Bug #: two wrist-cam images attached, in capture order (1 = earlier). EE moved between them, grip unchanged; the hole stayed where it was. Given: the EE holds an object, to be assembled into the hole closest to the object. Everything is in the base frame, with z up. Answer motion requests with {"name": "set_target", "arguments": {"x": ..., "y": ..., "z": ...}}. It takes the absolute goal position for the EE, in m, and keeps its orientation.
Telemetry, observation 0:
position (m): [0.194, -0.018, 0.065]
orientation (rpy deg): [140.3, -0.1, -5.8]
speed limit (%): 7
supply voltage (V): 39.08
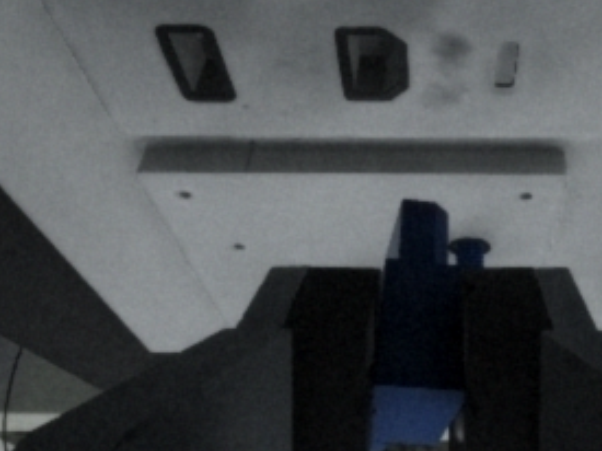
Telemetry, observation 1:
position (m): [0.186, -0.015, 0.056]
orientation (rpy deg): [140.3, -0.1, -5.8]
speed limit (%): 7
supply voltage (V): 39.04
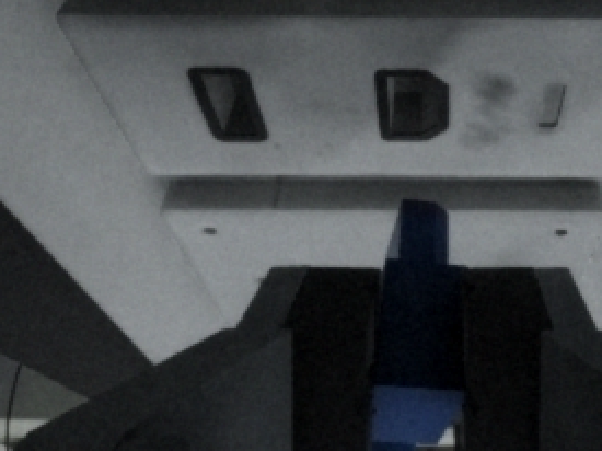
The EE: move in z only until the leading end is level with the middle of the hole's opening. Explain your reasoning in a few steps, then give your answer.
Now at [0.186, -0.015, 0.056]
Move by [0.000, 0.000, -0.026]
x: 0.186 + 0.000 = 0.186
y: -0.015 + 0.000 = -0.015
z: 0.056 - 0.026 = 0.030
Answer: {"name": "set_target", "arguments": {"x": 0.186, "y": -0.015, "z": 0.030}}
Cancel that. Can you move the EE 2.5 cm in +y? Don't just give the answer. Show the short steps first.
Now at [0.186, -0.015, 0.056]
Move by [0.000, 0.025, 0.000]
x: 0.186 + 0.000 = 0.186
y: -0.015 + 0.025 = 0.010
z: 0.056 + 0.000 = 0.056
Answer: {"name": "set_target", "arguments": {"x": 0.186, "y": 0.010, "z": 0.056}}
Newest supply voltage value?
39.04 V
